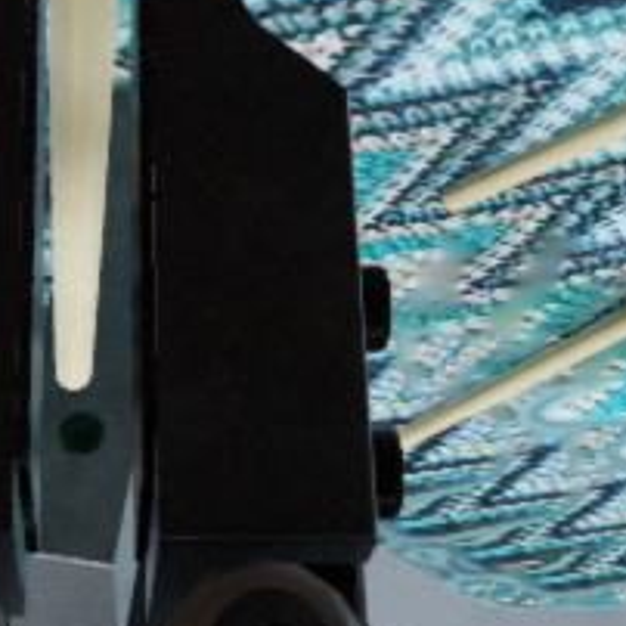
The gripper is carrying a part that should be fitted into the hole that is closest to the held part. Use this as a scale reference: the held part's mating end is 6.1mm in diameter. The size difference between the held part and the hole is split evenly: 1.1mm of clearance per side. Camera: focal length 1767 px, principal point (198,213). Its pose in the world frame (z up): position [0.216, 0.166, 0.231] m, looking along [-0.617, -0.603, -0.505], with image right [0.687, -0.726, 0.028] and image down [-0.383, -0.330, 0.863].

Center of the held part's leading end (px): (73,373)
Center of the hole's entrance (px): (81,432)
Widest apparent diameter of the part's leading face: 36 px
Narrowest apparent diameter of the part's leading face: 34 px
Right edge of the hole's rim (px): (104,430)
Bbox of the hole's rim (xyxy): [59, 412, 103, 453]
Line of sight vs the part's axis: 14°
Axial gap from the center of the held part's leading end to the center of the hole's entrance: 29.7 mm
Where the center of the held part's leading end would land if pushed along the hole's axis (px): (80,443)
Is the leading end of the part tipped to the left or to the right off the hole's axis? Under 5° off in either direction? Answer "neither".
neither
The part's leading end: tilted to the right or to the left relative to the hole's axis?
Left
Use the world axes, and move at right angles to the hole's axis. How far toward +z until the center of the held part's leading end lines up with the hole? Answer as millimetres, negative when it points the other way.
-2.1
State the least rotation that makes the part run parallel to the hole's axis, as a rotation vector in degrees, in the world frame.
[-8, 8, 3]
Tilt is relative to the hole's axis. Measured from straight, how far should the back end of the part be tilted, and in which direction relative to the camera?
12°, away from the camera
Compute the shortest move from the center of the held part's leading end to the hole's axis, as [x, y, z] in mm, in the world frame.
[0.1, -0.1, -2.1]
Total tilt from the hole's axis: 12°
